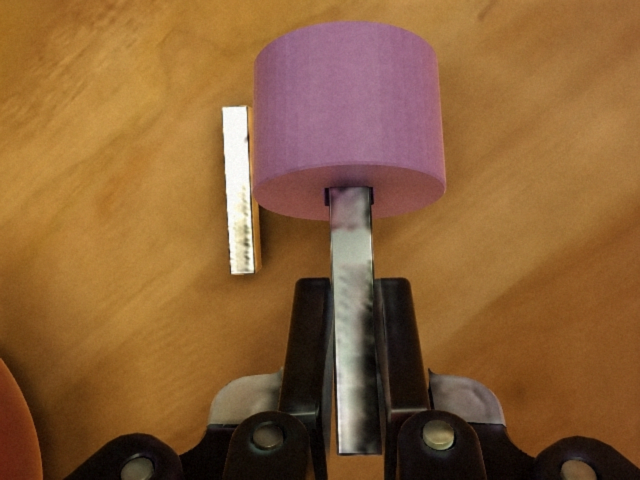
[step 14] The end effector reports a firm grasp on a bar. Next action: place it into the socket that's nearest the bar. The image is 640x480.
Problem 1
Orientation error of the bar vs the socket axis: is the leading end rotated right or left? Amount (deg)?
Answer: right, 1 deg
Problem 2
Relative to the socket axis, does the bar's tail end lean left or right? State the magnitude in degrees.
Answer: left, 1 deg
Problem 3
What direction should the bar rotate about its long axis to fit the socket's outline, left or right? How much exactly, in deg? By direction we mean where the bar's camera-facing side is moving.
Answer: right, 1 deg
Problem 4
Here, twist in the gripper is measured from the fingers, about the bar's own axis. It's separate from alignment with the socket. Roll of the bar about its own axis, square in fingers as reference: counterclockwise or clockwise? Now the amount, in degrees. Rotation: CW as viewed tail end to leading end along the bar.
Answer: counterclockwise, 1 deg
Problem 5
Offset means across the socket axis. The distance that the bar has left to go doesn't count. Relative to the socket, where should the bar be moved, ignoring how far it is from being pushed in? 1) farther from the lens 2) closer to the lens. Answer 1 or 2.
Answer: 1
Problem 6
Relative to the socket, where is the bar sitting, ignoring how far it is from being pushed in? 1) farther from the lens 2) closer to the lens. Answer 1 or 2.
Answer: 2
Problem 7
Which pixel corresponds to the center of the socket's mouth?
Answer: x=348, y=196
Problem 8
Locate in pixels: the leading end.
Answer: x=350, y=194
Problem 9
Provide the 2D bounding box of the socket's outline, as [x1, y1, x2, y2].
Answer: [321, 185, 375, 206]
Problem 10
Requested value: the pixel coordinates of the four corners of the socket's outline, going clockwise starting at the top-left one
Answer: x=321, y=188, x=375, y=185, x=373, y=204, x=324, y=206
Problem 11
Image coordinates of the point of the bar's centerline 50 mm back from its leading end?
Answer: x=354, y=418
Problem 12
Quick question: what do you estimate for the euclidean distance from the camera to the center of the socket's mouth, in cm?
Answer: 15.0 cm
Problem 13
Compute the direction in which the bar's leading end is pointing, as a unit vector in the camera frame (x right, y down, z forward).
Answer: [0.00, -0.97, 0.26]
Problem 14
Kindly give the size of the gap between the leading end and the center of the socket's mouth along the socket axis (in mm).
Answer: 1.3 mm
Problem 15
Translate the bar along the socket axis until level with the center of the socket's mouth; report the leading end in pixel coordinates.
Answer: x=350, y=189
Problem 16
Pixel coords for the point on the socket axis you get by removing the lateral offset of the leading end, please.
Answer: x=349, y=202
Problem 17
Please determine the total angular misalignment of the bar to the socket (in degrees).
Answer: 2 deg
